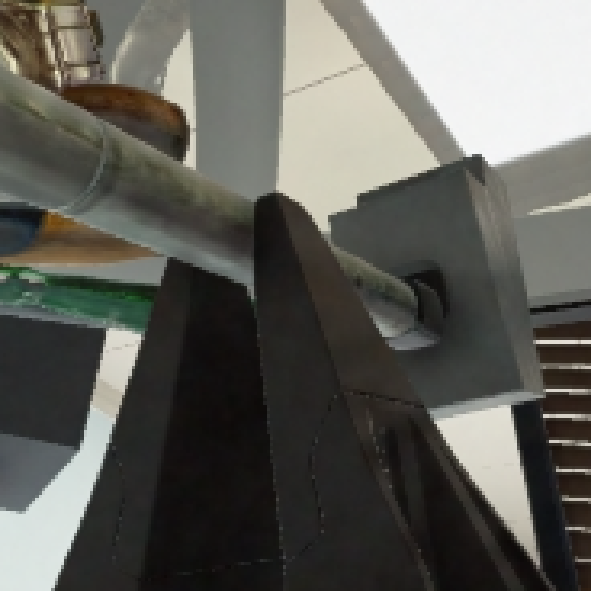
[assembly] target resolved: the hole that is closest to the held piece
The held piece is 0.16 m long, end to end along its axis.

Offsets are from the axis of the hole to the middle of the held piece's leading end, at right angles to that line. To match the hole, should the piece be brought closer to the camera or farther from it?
Farther
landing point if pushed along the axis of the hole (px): (419, 321)
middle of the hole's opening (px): (412, 296)
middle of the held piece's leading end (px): (415, 319)
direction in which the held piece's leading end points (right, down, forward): [0.52, 0.34, 0.78]
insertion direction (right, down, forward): [0.52, 0.33, 0.79]
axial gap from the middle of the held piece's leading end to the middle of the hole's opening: 2 mm
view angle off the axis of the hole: 25 degrees
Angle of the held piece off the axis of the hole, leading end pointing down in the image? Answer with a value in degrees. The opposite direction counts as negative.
1
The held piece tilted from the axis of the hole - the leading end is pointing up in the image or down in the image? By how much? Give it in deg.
down, 1 degree
